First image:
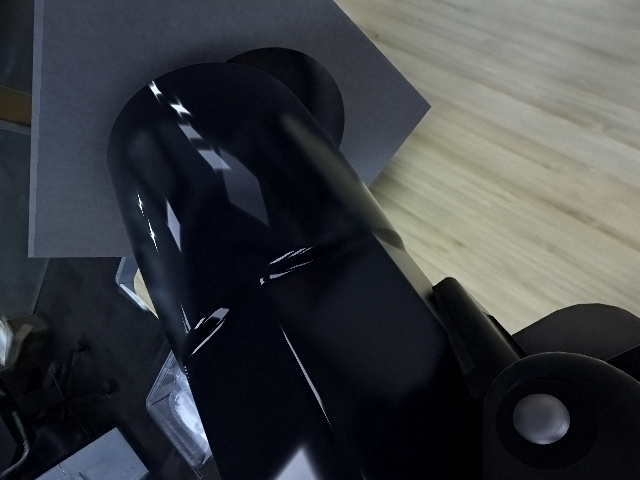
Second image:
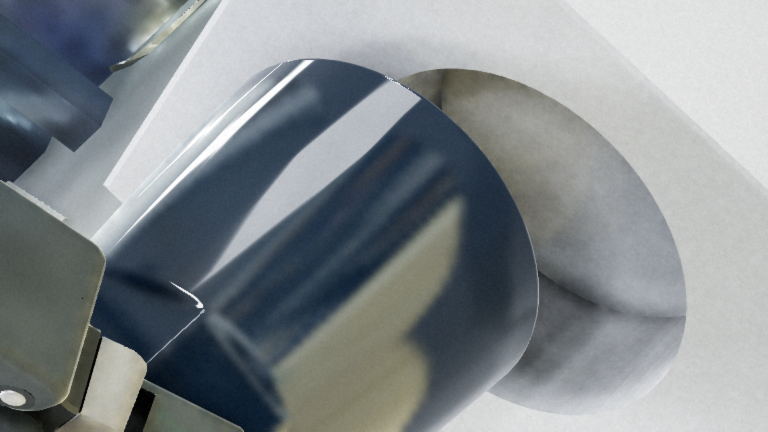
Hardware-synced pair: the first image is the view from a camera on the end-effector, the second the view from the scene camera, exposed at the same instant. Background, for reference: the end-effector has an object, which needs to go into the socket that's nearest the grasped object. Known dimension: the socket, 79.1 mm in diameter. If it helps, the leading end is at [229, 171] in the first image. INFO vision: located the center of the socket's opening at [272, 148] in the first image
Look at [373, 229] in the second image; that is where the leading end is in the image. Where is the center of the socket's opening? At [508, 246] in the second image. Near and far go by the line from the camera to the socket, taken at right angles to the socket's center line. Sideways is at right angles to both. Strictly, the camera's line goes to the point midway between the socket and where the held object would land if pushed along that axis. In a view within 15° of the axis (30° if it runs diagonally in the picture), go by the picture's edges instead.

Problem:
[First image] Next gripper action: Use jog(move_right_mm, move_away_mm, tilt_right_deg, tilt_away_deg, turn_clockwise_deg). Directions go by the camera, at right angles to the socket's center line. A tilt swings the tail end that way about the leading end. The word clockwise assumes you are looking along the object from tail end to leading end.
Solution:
jog(21.1, 11.5, 0, 1, 0)
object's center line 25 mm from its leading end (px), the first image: [251, 211]
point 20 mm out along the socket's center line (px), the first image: [291, 173]
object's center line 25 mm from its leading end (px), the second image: [300, 295]
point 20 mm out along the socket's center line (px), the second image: [454, 299]
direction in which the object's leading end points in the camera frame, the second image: [0.55, -0.50, 0.67]
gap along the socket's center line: 11.8 mm
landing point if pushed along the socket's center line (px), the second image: [406, 199]
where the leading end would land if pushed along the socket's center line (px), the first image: [220, 155]
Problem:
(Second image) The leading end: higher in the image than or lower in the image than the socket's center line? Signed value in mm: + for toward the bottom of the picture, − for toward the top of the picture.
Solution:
-20.7
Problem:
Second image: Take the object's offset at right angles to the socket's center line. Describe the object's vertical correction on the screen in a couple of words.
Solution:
Move it down
